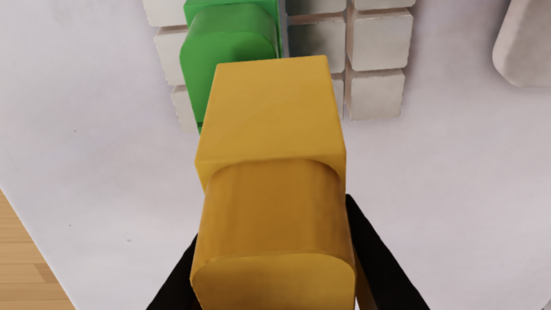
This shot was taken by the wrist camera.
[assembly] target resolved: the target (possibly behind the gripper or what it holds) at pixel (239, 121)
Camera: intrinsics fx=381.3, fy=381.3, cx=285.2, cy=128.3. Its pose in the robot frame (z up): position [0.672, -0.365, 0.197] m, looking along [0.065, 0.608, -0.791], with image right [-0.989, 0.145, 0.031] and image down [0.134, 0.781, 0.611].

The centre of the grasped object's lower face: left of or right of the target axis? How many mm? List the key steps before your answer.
Leading end at (281, 144), target at (239, 121)
Gap along the axis ≈ 4.8 mm
Pushed straight on, it lands at (281, 135)
Its miss has a component of 42.5 px right
Scale that way ≈ 3.13 px/mm
Offset = 42.5 / 3.13 = 13.6 mm
Answer: Right, 13.6 mm

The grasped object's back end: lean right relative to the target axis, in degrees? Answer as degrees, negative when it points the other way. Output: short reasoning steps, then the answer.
Leading end at (281, 144)
50 mm back along its center line: (283, 301)
If it were straight, that would be at (286, 296)
The difference has a component of 3.2 px left
At about 4.67 px/mm, that's 3.2 / 4.67 = 0.7 mm
Its back end leans asin(0.7 / 50) = 1° that way, so its leading end points right
Answer: -1

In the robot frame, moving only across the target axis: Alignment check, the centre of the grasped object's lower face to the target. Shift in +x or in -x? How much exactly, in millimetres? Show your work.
Move right ≈ -13.6 mm, along [-0.98, 0.21, 0.00]
Move away from the camera ≈ -5.0 mm, along [0.21, 0.98, 0.00]
x: -13.6 × -0.98 + -5.0 × 0.21 = 12.3 mm
Answer: +x, 12.3 mm

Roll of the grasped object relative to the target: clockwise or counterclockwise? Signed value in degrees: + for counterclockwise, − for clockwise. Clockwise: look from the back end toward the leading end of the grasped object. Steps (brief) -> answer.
Across its leading end, its midline runs from (235, 148) to (328, 141)
Matched to the target, that would run from (235, 147) to (328, 141)
So it's rolled about 1° counterclockwise
Answer: 1

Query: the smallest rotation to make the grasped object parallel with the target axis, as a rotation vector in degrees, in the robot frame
[2, -1, 0]

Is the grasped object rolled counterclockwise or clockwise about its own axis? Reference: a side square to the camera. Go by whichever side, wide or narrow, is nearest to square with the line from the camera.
Counterclockwise

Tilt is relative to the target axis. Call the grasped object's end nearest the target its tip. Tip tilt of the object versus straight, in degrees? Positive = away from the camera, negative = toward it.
-2°

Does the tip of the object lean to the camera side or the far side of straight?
It leans to the camera side, by 2°.

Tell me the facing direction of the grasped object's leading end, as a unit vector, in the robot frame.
[-0.02, -0.03, -1.00]

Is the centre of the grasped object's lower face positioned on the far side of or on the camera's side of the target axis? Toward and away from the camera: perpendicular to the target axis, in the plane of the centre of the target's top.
Far side

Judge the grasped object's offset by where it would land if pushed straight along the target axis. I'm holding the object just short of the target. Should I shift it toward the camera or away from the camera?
I should shift it toward the camera.

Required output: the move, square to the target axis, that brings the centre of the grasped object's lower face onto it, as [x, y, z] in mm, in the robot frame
[12.2, -7.8, 0.0]

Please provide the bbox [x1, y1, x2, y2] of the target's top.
[178, 30, 287, 188]

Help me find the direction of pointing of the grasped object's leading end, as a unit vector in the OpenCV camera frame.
[-0.01, -0.64, 0.77]

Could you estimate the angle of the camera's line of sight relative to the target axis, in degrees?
37 degrees

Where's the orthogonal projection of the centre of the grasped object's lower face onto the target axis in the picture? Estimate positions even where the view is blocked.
(238, 130)
